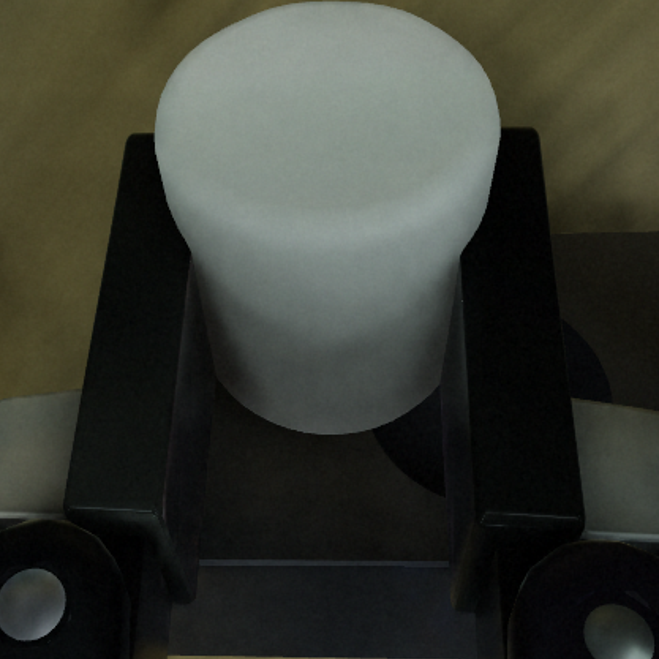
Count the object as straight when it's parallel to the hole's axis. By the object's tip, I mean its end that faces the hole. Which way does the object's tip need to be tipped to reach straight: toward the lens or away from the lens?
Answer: Away from the lens, by 2.3°.
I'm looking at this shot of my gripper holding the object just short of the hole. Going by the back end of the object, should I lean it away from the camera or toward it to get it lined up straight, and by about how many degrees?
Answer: Toward the camera, 2.3°
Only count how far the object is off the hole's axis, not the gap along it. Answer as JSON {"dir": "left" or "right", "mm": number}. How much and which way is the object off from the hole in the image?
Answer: {"dir": "left", "mm": 18.1}
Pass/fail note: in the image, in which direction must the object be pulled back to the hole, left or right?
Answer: Right
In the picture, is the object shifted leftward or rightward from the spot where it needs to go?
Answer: It's shifted leftward.
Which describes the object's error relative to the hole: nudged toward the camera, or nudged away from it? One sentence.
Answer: It's nudged toward the camera.
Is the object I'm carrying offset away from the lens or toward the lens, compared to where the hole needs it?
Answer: It's offset toward the lens.
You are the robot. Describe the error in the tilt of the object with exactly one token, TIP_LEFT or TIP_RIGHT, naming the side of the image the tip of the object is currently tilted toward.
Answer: TIP_RIGHT
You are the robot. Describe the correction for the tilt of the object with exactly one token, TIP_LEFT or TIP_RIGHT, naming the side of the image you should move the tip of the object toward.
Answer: TIP_LEFT
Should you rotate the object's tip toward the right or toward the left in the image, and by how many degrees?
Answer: Toward the left, 1.9°
